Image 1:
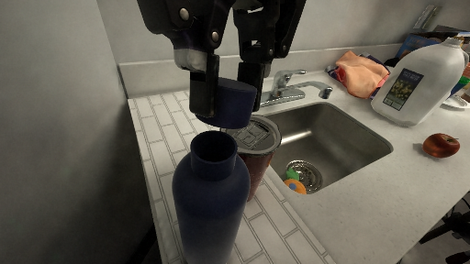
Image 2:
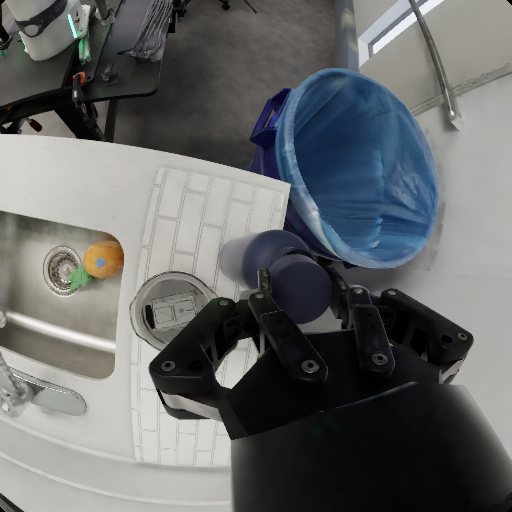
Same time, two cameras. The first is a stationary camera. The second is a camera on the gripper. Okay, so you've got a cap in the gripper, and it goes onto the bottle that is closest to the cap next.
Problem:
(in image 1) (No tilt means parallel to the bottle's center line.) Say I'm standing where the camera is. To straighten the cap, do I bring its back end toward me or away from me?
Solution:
Toward
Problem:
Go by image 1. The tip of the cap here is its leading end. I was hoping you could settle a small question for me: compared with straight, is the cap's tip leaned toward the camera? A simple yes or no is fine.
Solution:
Yes
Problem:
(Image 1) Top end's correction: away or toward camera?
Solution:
toward
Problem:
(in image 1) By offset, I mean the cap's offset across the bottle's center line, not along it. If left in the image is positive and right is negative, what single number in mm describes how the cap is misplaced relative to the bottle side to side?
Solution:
-4.6 mm
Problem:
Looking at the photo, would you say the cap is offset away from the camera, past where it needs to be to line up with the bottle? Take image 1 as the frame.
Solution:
Yes
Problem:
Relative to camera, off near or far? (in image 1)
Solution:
Far
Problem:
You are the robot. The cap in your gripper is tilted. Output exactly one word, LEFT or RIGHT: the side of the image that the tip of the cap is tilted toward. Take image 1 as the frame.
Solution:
LEFT
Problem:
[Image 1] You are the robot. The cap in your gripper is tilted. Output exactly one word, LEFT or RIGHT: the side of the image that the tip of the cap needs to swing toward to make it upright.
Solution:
RIGHT
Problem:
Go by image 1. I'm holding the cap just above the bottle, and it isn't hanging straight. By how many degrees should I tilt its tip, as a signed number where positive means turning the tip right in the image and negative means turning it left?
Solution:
6°
